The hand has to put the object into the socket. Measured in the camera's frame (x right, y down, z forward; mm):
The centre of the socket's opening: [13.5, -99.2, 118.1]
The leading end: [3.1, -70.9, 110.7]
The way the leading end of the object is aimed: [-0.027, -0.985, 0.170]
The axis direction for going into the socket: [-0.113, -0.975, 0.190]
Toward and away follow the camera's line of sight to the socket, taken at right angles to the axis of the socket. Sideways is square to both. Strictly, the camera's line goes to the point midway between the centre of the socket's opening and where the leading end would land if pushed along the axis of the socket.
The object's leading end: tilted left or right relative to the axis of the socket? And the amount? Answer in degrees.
right, 5°

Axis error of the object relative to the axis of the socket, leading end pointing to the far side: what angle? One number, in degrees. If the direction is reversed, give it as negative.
0

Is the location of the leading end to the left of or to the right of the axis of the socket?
left

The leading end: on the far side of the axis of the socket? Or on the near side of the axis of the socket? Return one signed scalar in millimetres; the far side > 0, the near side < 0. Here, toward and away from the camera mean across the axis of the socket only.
-4.6
